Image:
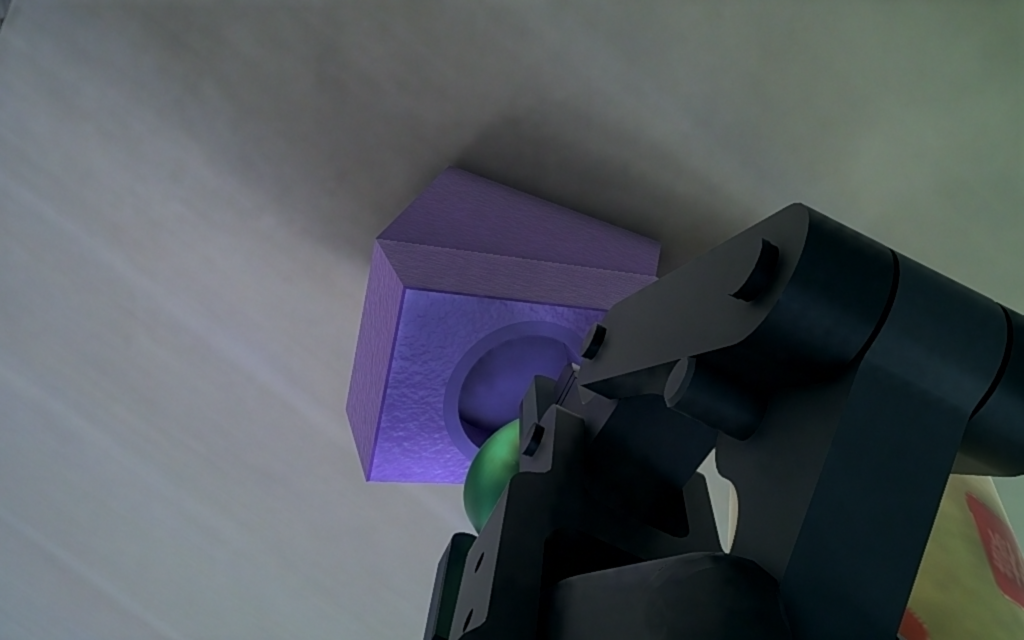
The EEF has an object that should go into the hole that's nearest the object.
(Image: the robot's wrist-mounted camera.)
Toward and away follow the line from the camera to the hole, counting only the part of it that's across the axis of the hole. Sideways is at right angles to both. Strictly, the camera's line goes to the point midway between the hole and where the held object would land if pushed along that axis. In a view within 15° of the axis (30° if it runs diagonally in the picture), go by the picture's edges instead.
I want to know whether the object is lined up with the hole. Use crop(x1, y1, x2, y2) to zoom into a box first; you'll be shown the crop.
crop(290, 280, 650, 640)
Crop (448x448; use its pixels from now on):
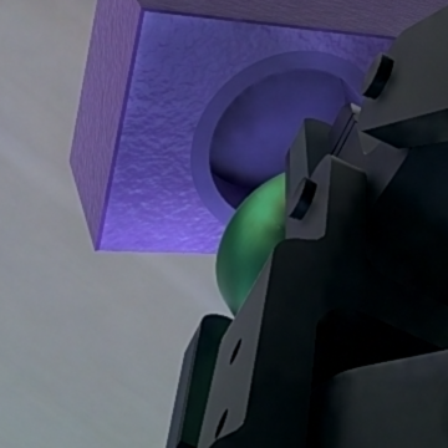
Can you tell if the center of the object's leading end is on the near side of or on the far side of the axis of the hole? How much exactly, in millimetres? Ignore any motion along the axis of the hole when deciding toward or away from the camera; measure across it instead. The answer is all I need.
near side, 5.9 mm
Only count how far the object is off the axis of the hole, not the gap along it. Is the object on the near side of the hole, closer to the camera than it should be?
Yes
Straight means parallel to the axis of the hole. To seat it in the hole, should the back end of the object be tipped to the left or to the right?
left
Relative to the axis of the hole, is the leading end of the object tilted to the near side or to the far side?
near side
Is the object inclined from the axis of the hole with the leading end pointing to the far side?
no
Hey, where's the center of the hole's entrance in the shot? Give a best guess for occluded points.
(291, 147)
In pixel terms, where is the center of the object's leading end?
(301, 245)
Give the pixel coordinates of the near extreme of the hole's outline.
(250, 84)
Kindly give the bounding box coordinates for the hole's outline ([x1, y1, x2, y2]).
[209, 68, 370, 222]
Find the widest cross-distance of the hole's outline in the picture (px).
171 px
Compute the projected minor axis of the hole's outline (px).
143 px
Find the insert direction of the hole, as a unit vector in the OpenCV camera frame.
[-0.31, -0.36, 0.88]
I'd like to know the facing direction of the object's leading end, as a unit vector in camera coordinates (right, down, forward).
[-0.39, -0.37, 0.84]
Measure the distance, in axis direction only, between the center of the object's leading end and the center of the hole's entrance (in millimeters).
35.6 mm
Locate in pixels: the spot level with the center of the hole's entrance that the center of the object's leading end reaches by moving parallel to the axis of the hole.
(242, 150)
